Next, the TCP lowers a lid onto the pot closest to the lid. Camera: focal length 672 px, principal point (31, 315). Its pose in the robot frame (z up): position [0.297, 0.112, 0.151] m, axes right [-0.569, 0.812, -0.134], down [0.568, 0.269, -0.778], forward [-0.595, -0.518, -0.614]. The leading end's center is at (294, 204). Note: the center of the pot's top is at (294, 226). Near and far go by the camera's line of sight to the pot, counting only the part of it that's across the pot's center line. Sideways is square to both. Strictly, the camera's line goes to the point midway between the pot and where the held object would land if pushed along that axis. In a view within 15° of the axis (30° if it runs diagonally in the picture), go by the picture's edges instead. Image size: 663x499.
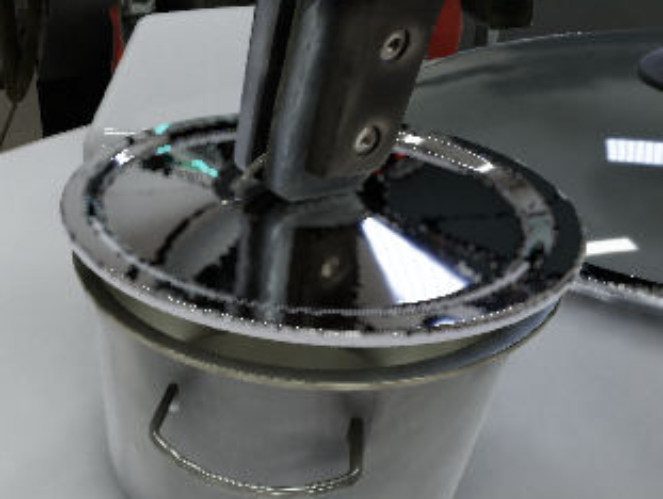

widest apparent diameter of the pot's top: 498 px
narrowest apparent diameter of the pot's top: 251 px
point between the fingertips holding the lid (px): (298, 179)
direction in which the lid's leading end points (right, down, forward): [0.08, 0.81, 0.58]
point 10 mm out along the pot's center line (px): (299, 186)
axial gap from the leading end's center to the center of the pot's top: 5.8 mm
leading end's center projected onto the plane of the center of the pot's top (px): (291, 227)
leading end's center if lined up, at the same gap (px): (297, 203)
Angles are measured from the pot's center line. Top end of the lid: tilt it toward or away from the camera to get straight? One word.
toward
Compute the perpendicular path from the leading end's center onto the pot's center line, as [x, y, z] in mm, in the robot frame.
[-0.5, 0.4, 0.0]
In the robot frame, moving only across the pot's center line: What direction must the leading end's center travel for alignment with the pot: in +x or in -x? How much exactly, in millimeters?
-x, 0.5 mm
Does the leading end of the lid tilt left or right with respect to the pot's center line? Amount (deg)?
left, 2°
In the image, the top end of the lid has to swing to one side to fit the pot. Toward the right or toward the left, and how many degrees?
Toward the left, 2°
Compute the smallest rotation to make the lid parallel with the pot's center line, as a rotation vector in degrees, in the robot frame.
[1, 4, 0]
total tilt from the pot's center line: 4°
